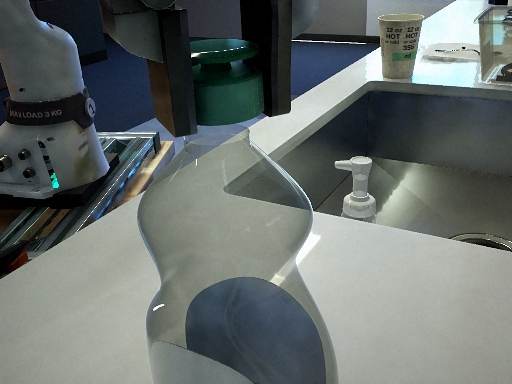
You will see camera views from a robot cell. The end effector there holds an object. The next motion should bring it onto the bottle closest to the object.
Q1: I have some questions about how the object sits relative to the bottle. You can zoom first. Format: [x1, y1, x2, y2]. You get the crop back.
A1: [100, 0, 310, 210]
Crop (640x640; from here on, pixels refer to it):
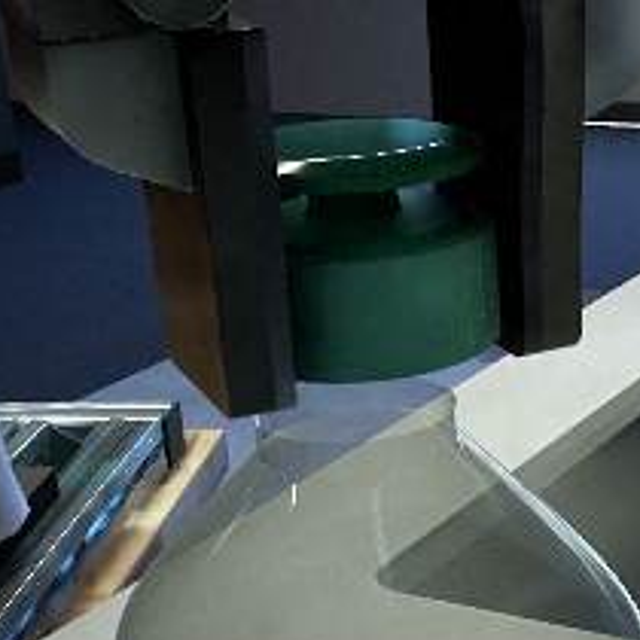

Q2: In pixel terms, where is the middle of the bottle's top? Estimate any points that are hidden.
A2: (358, 441)

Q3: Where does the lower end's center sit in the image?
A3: (364, 338)

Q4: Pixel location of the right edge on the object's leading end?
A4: (500, 328)

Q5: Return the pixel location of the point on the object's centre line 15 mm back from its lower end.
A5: (352, 201)

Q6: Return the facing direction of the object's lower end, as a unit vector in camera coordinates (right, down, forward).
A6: [0.05, 0.89, 0.45]

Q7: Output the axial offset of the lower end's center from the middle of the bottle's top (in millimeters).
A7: 14

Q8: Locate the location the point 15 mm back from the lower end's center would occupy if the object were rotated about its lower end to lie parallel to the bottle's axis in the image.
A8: (352, 200)

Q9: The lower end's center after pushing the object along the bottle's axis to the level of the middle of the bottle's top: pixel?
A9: (375, 456)

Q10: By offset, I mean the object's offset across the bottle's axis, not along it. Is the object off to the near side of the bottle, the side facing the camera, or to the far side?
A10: near

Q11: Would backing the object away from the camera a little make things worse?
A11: No

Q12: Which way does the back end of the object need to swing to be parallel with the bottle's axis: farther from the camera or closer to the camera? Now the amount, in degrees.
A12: 1° farther

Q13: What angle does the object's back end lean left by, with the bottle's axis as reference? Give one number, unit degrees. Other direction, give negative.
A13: 0

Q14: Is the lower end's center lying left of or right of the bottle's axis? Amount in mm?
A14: 2 mm right

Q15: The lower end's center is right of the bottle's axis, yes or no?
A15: Yes
